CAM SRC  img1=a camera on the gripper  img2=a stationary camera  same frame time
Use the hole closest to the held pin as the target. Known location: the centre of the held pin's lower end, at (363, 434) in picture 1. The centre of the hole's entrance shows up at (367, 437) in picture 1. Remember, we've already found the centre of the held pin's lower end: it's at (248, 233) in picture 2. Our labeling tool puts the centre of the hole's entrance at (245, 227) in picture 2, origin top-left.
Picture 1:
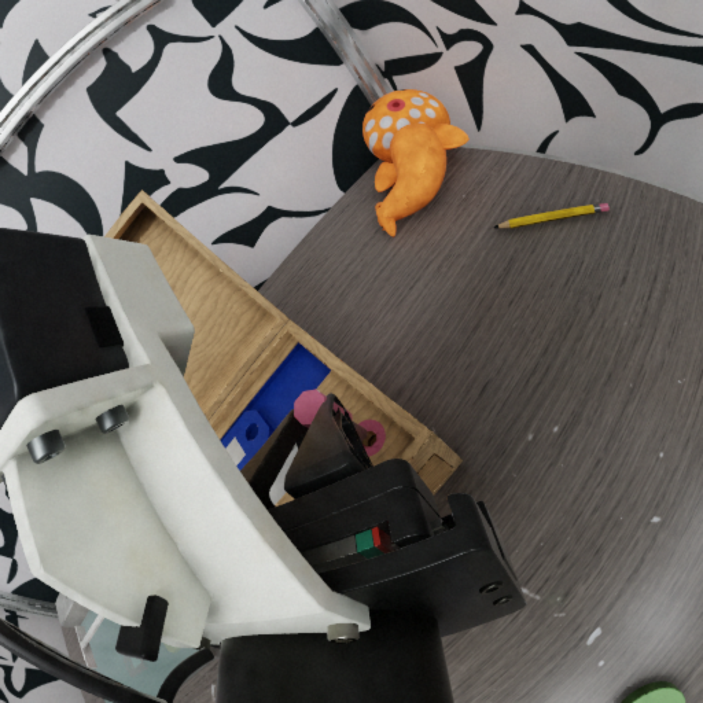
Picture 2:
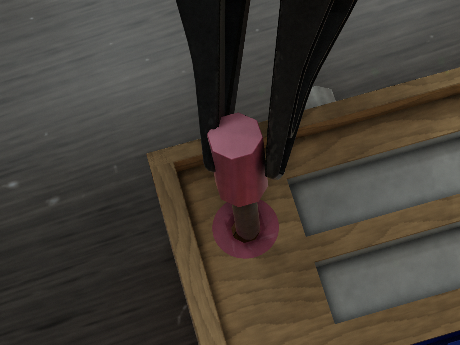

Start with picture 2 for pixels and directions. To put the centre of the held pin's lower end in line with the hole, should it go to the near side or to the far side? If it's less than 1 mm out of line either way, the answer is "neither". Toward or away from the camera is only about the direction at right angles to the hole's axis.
far side
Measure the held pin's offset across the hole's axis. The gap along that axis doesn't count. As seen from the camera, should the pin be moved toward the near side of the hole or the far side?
far
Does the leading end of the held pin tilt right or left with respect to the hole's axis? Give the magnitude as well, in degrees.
1° right
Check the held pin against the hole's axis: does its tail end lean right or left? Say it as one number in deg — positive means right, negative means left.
-1
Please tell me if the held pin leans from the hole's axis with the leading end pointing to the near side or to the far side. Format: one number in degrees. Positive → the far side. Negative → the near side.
-6
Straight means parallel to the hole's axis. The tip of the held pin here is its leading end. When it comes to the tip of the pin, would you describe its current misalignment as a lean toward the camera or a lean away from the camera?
Toward
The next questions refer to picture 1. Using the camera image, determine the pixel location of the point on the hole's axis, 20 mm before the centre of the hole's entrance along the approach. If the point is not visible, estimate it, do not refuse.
(350, 428)
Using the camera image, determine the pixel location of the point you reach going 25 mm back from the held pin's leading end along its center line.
(344, 425)
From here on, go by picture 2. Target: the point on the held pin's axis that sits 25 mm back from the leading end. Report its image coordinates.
(243, 195)
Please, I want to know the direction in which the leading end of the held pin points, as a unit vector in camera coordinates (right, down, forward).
[0.08, 0.51, 0.86]
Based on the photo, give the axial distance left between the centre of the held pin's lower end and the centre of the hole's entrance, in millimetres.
1.1
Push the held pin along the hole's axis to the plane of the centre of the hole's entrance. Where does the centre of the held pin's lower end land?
(248, 234)
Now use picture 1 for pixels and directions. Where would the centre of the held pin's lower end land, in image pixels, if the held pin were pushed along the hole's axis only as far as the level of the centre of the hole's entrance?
(364, 435)
